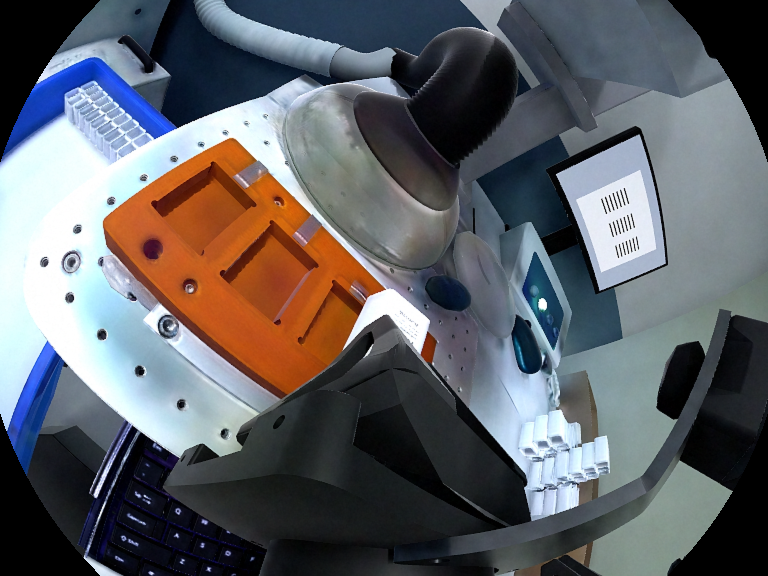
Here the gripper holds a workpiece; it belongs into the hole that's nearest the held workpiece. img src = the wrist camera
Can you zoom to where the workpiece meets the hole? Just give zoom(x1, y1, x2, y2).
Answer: zoom(230, 230, 500, 500)
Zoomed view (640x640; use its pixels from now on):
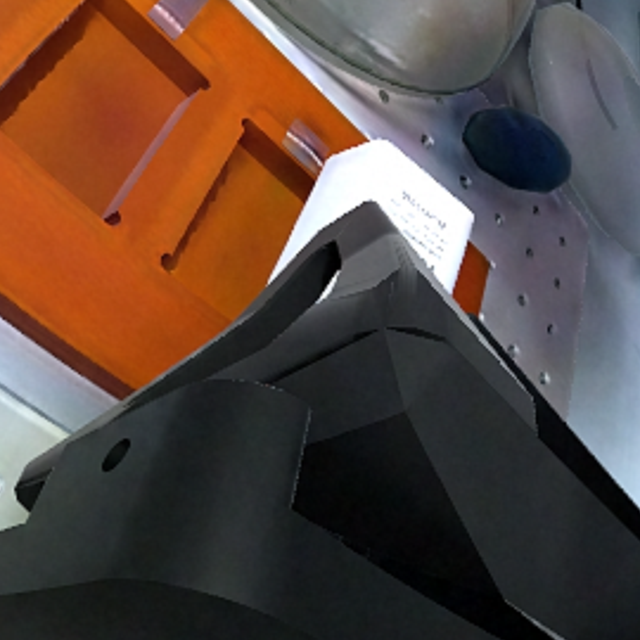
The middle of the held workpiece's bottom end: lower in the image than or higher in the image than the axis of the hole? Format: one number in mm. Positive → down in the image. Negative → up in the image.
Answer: 14.6
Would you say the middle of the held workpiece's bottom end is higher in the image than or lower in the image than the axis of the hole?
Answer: Lower
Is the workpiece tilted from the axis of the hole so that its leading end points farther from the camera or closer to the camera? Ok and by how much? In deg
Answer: Farther, 9 degrees
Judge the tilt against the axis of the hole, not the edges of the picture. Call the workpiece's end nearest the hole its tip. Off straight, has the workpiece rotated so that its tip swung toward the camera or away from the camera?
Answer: Away from the camera
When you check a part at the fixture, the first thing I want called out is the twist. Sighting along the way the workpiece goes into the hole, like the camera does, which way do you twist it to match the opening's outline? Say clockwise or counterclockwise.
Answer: clockwise
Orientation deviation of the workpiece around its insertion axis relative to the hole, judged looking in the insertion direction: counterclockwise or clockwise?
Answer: counterclockwise
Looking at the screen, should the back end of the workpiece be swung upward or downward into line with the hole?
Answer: upward
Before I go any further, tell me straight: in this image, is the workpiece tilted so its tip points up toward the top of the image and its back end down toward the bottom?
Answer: Yes
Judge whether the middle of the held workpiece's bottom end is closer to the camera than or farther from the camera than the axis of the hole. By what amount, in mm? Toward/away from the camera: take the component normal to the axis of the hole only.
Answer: Farther, 8.3 mm
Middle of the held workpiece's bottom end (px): (338, 275)
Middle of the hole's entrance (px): (263, 233)
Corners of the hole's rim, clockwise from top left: (245, 114), (347, 209), (285, 361), (156, 264)
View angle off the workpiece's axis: 37 degrees
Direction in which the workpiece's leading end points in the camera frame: [-0.62, 0.23, 0.75]
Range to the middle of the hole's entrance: 15.8 cm
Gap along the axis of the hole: 11.3 mm
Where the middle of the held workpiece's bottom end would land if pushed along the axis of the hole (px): (307, 283)
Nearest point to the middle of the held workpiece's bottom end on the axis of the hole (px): (293, 222)
